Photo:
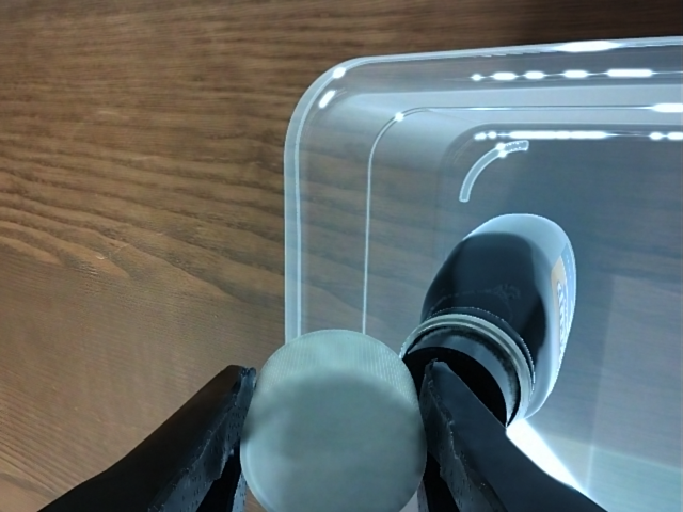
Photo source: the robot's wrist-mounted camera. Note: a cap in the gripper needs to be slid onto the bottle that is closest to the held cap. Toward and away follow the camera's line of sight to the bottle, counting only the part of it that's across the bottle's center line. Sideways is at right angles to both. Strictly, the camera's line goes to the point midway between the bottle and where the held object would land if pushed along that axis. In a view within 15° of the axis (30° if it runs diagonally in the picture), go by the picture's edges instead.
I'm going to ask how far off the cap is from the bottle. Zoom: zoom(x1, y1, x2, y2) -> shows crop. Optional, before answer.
zoom(220, 152, 580, 512)
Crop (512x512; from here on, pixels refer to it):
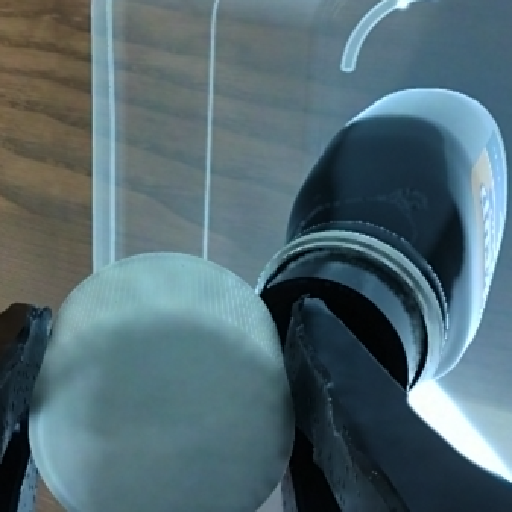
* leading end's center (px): (163, 361)
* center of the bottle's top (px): (318, 361)
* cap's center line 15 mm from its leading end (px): (161, 432)
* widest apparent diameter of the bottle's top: 184 px
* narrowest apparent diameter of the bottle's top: 147 px
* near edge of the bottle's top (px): (371, 303)
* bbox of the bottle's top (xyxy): [237, 278, 408, 441]
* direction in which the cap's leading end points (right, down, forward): [0.00, -0.23, 0.97]
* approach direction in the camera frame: [0.46, -0.20, 0.86]
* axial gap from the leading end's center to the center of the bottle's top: 18.0 mm
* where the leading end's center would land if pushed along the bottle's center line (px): (222, 306)
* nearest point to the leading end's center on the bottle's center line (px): (273, 429)

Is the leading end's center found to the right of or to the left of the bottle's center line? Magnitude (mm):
left, 15.0 mm

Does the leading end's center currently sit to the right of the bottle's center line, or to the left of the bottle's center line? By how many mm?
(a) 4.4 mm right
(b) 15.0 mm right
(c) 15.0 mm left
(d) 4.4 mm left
c

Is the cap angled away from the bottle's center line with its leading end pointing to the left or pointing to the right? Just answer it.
left
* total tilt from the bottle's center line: 27 degrees
